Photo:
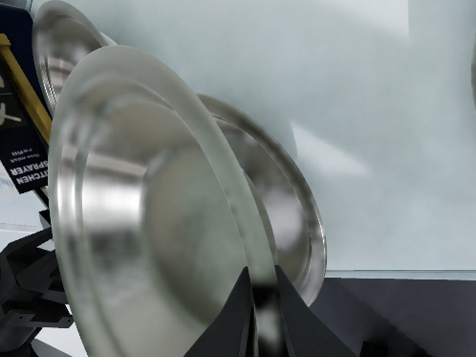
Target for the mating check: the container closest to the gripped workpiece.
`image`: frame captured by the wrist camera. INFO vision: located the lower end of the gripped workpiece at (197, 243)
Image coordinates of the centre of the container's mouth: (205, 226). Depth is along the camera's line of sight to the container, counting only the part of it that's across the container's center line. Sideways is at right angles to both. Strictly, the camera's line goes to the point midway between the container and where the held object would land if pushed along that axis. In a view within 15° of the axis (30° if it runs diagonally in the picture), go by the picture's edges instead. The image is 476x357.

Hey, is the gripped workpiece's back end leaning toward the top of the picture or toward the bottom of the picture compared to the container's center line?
Up
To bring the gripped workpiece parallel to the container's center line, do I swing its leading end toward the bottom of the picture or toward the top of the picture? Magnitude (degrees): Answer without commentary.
16° up
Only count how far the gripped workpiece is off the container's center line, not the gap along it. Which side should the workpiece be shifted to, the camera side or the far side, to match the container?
The far side, 29.9 mm.
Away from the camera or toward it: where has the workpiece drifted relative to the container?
Toward it
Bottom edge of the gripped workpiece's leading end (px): (236, 332)
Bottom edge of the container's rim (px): (272, 316)
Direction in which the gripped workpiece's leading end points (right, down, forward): [0.61, -0.14, 0.78]
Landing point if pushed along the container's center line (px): (225, 222)
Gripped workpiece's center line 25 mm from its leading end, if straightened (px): (174, 260)
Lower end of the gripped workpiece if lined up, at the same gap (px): (178, 245)
